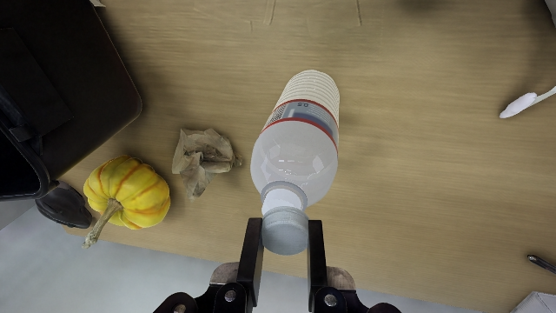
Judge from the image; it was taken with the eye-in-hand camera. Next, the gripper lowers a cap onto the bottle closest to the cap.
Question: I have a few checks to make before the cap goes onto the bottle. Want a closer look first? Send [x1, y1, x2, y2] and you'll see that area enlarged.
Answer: [240, 160, 340, 260]
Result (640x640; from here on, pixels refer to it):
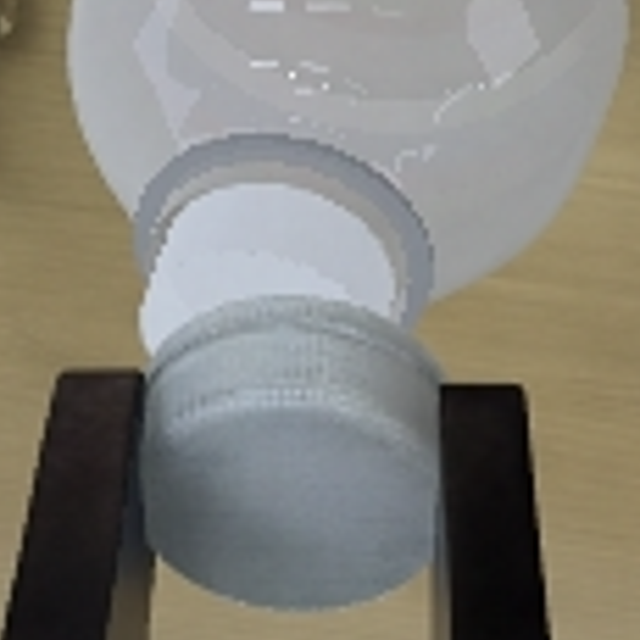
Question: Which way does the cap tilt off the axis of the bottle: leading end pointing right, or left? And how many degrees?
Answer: 7 deg left
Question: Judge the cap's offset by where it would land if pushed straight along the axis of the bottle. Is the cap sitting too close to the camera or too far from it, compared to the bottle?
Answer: Too far
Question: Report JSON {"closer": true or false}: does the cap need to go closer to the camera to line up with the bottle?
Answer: {"closer": true}
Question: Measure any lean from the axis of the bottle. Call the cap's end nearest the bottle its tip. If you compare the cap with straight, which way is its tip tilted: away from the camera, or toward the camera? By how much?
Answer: Away from the camera, 2 degrees
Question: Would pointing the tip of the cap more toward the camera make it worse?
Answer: No
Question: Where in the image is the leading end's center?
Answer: (296, 410)
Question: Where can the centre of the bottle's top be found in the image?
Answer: (258, 342)
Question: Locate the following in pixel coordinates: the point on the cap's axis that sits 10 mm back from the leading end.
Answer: (291, 501)
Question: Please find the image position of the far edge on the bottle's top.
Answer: (239, 422)
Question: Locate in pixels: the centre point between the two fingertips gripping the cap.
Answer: (293, 454)
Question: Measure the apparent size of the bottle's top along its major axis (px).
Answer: 244
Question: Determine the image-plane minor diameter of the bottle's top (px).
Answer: 168
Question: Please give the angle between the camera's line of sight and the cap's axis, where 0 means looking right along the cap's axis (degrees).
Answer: 47
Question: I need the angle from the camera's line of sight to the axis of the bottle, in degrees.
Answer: 47
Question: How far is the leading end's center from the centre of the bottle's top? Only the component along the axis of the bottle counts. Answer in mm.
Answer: 4.8 mm
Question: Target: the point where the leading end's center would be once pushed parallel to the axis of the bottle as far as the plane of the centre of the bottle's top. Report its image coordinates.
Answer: (305, 369)
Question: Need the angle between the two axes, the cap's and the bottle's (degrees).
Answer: 8
